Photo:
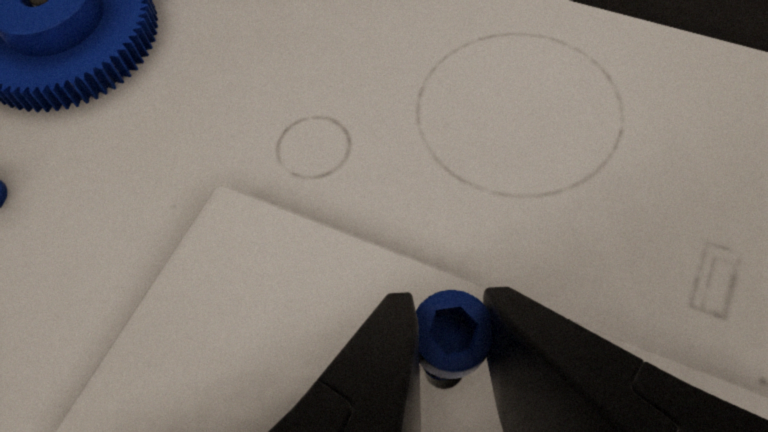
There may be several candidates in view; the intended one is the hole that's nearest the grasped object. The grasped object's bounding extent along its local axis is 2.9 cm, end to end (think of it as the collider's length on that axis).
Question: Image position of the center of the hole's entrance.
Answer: [443, 368]
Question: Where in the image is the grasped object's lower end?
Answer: [441, 358]
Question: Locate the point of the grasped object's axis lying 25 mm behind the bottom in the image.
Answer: [451, 333]
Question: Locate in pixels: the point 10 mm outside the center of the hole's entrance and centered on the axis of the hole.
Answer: [443, 355]
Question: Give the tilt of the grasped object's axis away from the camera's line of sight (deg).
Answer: 10 degrees
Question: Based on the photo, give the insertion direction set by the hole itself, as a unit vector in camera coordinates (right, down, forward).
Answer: [0.08, 0.48, 0.87]
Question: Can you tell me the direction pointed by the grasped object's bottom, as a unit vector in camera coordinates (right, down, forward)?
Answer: [0.02, 0.36, 0.93]
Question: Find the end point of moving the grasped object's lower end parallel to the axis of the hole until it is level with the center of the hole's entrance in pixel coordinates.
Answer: [441, 387]
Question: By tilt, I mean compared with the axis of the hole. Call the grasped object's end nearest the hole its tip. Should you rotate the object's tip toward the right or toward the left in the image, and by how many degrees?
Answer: Toward the right, 3°
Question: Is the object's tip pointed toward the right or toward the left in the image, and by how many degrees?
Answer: Toward the left, 3°
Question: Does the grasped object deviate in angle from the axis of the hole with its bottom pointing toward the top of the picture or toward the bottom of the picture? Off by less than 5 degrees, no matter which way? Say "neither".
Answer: Up
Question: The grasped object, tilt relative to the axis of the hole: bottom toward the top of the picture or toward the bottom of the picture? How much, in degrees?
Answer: Up, 8 degrees
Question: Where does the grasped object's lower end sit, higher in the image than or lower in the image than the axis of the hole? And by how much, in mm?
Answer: Lower, 4 mm
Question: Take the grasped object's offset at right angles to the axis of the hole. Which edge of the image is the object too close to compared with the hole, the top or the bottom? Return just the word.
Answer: bottom
